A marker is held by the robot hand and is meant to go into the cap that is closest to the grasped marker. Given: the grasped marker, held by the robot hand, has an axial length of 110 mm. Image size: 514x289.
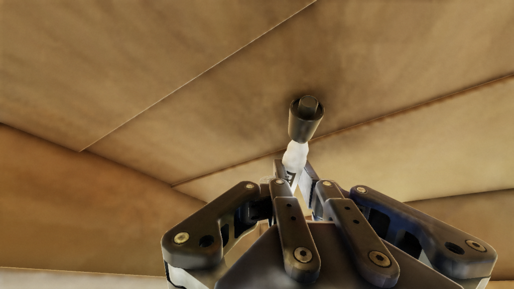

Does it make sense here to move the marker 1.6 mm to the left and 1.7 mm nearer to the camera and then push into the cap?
Not yet. That move goes the wrong way. Tilt the marker's tail end 4° further from the camera, pivoting on its leading end. Move the marker 1.6 mm to the left and 1.7 mm further from the camera. Then guide it straight in.
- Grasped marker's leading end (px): (301, 139)
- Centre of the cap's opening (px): (300, 133)
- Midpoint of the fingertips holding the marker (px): (290, 170)
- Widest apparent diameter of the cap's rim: 23 px
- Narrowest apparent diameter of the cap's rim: 18 px
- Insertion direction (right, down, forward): [0.00, -0.57, -0.82]
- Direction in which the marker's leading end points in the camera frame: [0.04, -0.62, -0.78]
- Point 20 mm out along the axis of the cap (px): (295, 150)
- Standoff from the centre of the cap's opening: 3.5 mm
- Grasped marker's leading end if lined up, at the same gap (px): (299, 136)
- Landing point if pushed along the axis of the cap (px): (302, 135)
